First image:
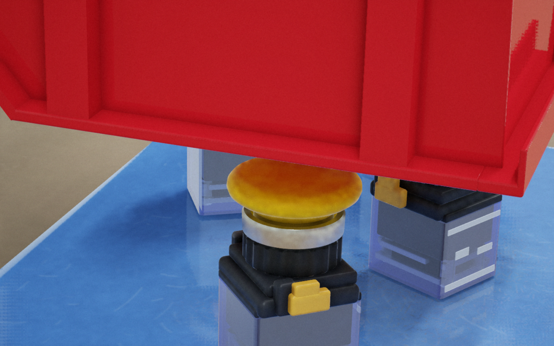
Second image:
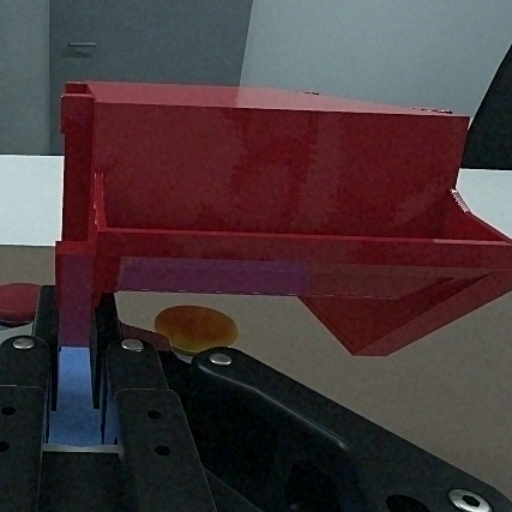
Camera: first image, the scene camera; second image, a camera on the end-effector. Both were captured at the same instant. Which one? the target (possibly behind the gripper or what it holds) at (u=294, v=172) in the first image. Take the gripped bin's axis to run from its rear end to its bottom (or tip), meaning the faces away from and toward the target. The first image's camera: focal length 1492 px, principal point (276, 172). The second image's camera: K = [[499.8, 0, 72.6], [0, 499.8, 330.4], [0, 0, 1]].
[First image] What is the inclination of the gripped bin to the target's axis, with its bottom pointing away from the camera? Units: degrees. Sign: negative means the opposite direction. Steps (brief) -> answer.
If it were straight, the gripped bin would be seen about 71° from end-on
It's seen about 70° from end-on
Its rear end leans 71 - 70 = 1° nearer to the camera, so its bottom points further from the camera
=> 1
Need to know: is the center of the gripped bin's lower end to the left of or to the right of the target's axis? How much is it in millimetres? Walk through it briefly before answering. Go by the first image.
Bottom at (315, 91), target at (294, 172)
Gap along the axis ≈ 22.5 mm
Pushed straight on, it lands at (312, 162)
Its miss has a component of 18.0 px to the right
Scale that way ≈ 3.38 px/mm
Offset = 18.0 / 3.38 = 5.3 mm
=> right, 5.3 mm
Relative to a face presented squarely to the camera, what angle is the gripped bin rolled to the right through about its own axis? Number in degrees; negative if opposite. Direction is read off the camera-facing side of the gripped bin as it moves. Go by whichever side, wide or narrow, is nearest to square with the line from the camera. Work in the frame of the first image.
-17
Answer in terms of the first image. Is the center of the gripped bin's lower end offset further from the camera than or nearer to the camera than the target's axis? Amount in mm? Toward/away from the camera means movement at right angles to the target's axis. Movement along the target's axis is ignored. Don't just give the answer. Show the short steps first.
The first image: bottom at (315, 91), target at (294, 172)
The second image: bottom at (181, 273), target at (196, 319)
Let g be the gap along the axis, d the offset away from the first image's camera, and s the offset to the right in the first image
s ≈ 5.3 mm
In the first image it looks 23.9 mm out along the axis: 0.93 g + 0.37 d = 23.9
In the second image it looks -9.8 mm across the axis (right is positive): -0.84 d - 0.55 s = -9.8
Solving: g = 22.4 mm, d = 8.2 mm
=> further, 8.2 mm
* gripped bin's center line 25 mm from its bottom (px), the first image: (318, 8)
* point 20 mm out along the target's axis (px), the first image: (296, 107)
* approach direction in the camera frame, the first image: [-0.02, 0.93, 0.37]
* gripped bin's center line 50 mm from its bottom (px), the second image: (198, 159)
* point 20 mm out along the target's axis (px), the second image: (202, 281)
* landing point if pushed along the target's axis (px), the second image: (176, 316)
